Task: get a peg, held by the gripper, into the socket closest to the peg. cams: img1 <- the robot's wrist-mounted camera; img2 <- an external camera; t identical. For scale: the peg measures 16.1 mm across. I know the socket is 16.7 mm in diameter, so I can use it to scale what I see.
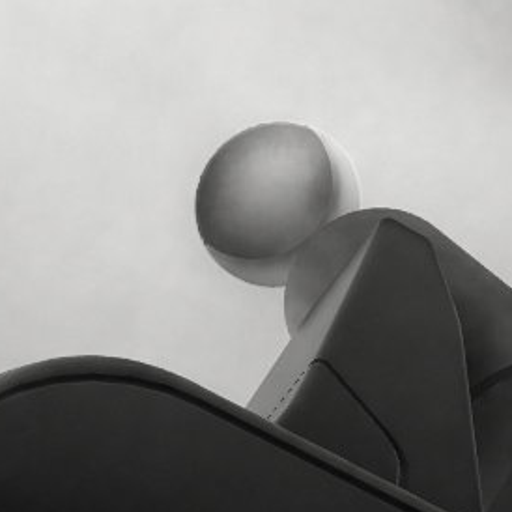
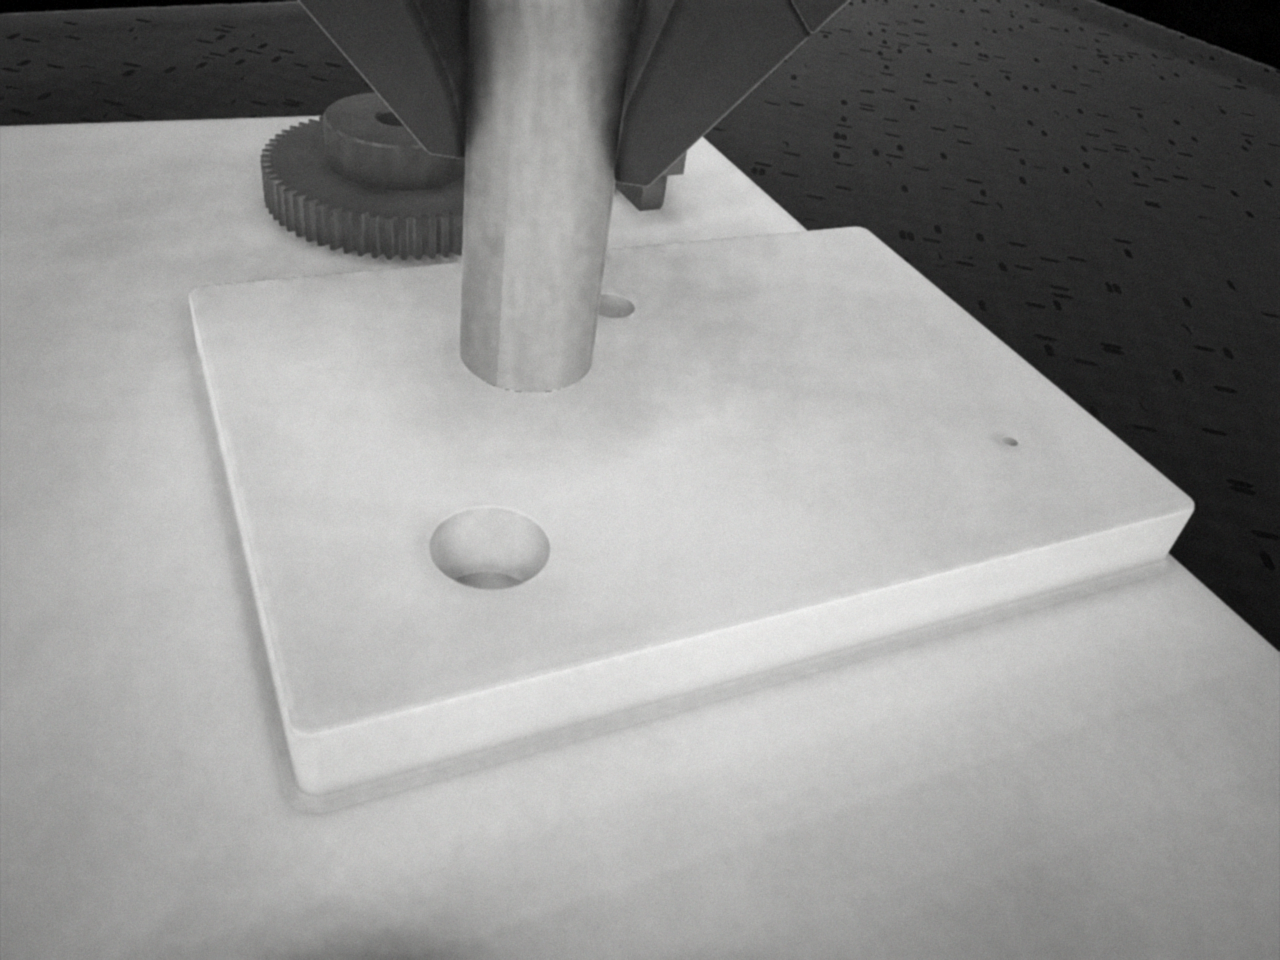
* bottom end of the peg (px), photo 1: [374, 298]
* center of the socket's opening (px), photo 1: [278, 204]
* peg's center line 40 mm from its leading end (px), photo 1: [507, 438]
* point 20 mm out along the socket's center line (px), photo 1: [318, 242]
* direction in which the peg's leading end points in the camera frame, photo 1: [-0.21, -0.17, 0.96]
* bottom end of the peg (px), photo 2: [526, 356]
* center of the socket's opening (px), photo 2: [490, 545]
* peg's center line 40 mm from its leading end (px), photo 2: [553, 15]
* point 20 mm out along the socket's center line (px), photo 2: [496, 433]
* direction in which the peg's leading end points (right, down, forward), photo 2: [-0.14, 0.76, 0.64]
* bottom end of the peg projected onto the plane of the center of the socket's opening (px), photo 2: [512, 552]
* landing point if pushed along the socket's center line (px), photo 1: [301, 227]
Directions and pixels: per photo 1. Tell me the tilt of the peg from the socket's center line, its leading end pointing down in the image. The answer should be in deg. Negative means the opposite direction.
-1
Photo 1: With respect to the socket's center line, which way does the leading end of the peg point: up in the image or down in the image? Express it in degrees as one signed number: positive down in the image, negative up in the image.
-1
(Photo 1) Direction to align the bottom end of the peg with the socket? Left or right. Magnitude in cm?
left, 0.23 cm
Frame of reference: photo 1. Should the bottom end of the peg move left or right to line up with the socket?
left
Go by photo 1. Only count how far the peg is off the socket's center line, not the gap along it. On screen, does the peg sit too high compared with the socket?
No
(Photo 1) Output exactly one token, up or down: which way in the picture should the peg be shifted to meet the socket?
up
